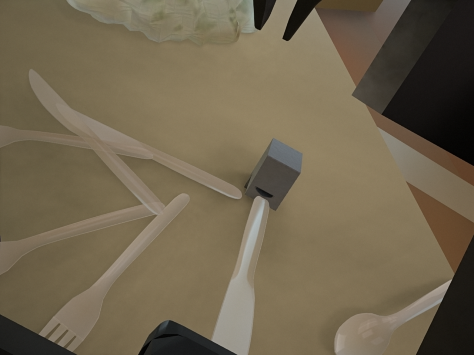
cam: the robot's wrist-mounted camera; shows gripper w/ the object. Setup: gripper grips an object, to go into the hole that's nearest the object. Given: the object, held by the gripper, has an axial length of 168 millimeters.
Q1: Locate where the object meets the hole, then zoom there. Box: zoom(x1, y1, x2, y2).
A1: zoom(220, 170, 320, 270)
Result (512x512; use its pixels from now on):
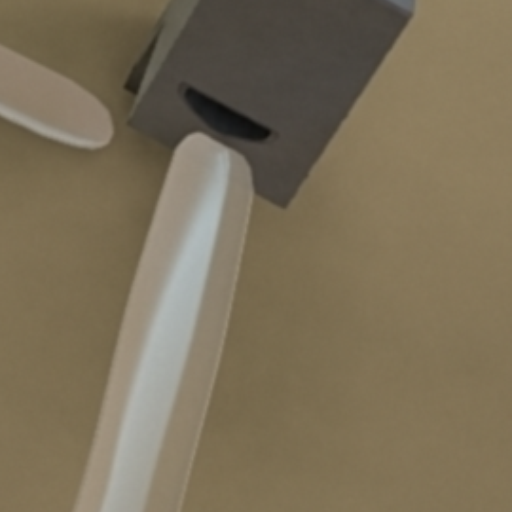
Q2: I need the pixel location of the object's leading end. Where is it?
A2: (218, 143)
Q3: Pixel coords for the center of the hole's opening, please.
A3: (223, 119)
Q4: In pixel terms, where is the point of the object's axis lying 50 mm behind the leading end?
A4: (172, 337)
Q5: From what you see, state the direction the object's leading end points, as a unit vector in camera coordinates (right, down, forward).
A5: [0.17, -0.39, 0.91]
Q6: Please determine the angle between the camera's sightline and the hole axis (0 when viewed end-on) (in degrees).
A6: 28°
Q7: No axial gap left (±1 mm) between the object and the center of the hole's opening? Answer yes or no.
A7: yes
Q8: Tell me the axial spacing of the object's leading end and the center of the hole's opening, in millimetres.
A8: 0.6 mm
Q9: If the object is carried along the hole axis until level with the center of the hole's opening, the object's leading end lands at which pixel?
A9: (219, 141)
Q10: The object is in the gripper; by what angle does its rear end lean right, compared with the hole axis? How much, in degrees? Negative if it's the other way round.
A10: 1
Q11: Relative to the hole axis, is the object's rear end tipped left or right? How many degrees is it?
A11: right, 1°
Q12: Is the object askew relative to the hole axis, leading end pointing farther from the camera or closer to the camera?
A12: farther
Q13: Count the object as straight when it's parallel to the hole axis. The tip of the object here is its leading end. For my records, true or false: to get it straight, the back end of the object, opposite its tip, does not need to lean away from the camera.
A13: False
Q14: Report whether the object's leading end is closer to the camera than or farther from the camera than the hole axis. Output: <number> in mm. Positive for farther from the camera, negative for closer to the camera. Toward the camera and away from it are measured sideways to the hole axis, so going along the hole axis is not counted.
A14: 3.5
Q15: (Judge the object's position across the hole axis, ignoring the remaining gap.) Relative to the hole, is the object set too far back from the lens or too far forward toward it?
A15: Too far back from the lens, 3.5 mm.
